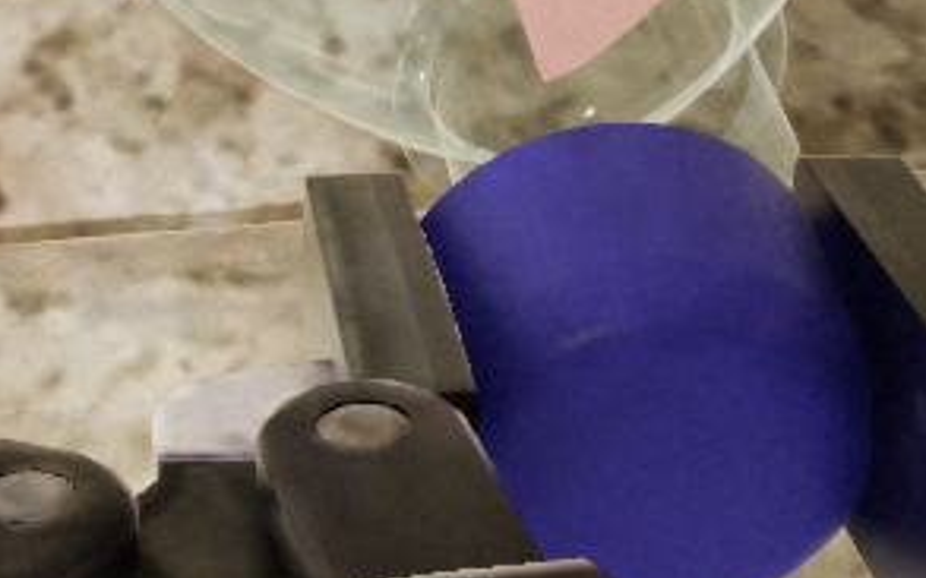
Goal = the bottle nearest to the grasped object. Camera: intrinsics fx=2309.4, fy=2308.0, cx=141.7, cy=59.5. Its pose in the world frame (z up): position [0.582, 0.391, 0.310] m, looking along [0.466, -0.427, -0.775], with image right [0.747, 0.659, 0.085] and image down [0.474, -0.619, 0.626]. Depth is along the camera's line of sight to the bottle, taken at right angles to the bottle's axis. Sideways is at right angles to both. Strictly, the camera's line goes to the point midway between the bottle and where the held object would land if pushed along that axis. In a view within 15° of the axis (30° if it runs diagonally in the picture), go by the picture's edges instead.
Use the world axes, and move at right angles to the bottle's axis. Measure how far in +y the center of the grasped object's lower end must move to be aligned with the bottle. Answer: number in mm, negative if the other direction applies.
+4.0
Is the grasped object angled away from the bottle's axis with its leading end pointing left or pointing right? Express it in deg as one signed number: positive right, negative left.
+1
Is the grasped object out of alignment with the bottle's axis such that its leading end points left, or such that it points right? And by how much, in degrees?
right, 1°
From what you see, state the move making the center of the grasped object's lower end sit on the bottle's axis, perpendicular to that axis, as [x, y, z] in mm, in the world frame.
[2.4, 4.0, 0.0]
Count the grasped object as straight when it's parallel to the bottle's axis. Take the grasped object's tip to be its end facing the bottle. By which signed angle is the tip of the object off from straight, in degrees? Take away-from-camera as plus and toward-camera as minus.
+8°
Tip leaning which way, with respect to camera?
Away from the camera.
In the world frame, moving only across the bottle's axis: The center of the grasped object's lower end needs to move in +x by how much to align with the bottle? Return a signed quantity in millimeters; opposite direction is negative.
+2.4
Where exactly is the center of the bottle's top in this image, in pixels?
(634, 201)
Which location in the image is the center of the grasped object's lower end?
(601, 299)
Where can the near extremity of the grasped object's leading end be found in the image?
(541, 132)
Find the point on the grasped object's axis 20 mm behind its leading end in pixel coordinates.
(659, 486)
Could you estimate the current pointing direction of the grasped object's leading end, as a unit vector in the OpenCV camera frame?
[-0.02, -0.52, 0.85]
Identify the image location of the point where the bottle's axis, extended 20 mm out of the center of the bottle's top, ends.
(707, 398)
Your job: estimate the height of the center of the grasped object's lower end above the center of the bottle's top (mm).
8.7 mm
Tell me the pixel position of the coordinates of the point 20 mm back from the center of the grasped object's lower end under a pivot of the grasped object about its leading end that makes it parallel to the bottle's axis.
(674, 514)
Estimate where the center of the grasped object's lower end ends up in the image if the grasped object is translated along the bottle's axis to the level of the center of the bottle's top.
(574, 218)
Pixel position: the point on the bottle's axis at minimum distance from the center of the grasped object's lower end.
(664, 282)
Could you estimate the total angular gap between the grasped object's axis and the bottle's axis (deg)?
8°
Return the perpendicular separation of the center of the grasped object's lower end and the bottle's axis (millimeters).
4.6 mm
